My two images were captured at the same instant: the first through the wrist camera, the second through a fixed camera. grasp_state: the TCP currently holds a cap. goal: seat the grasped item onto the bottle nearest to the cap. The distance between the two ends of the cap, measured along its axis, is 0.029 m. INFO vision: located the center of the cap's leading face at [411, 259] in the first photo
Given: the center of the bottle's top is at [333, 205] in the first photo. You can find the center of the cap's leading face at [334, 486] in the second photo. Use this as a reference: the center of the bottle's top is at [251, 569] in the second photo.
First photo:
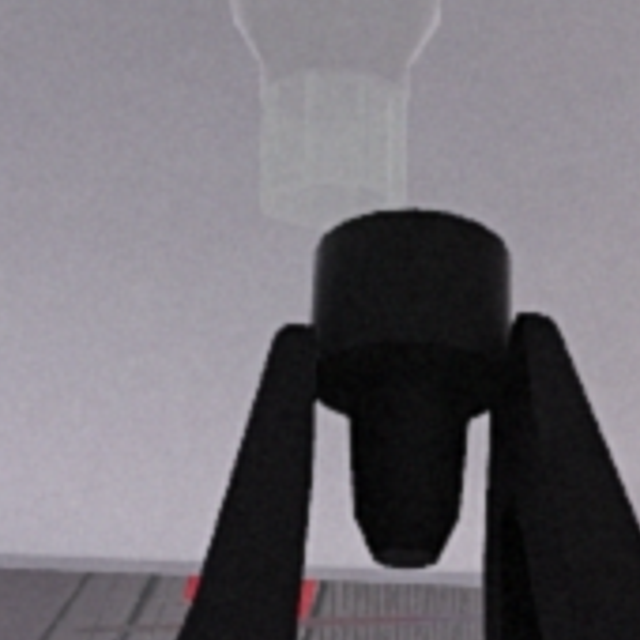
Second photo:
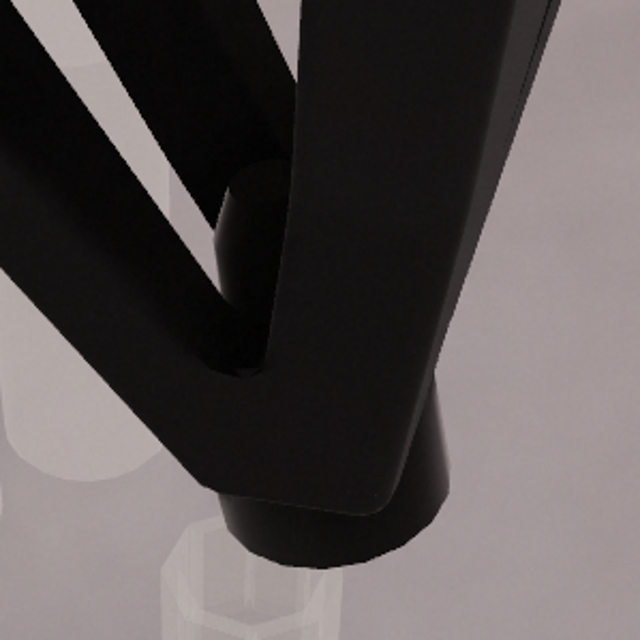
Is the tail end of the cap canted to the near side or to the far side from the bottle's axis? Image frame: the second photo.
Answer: far side
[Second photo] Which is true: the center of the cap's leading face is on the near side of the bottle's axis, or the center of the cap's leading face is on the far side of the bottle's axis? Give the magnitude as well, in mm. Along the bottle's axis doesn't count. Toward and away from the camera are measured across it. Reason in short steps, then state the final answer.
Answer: The second photo: leading end at [334, 486], bottle at [251, 569]
The first photo: leading end at [411, 259], bottle at [333, 205]
Let g be the gap along the axis, d the offset away from the second photo's camera, and s the offset to the right in the second photo
s ≈ 6.2 mm
In the second photo it looks 6.6 mm out along the axis: 0.68 g + 0.74 d - 0.02 s = 6.6
In the first photo it looks 4.8 mm out along the axis: 0.94 g - 0.1 d + 0.33 s = 4.8
Solving: g = 3.5 mm, d = 5.8 mm
=> 5.8 mm to the far side
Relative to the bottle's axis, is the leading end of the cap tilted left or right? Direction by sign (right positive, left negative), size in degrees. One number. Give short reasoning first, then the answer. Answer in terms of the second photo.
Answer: Leading end at [334, 486]
20 mm back along its center line: [291, 282]
If it were straight, that would be at [345, 288]
The difference has a component of 54.3 px left
At about 13.84 px/mm, that's 54.3 / 13.84 = 3.9 mm
Its tail end leans asin(3.9 / 20) = 11° that way, so its leading end points right
=> +11
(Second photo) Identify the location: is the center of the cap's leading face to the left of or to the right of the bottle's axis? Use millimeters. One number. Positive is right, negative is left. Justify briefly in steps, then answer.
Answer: Leading end at [334, 486], bottle at [251, 569]
Gap along the axis ≈ 3.6 mm
Pushed straight on, it lands at [332, 518]
Its miss has a component of 78.9 px right
Scale that way ≈ 12.7 px/mm
Offset = 78.9 / 12.7 = 6.2 mm
=> +6.2
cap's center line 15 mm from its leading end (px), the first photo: [410, 406]
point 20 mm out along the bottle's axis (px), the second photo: [255, 377]
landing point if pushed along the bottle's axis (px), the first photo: [412, 222]
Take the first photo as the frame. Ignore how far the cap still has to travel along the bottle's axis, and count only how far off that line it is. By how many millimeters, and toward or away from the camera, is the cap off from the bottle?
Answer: 4.4 mm away from the camera.
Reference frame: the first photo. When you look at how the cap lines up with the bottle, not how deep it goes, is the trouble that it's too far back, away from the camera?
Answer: Yes
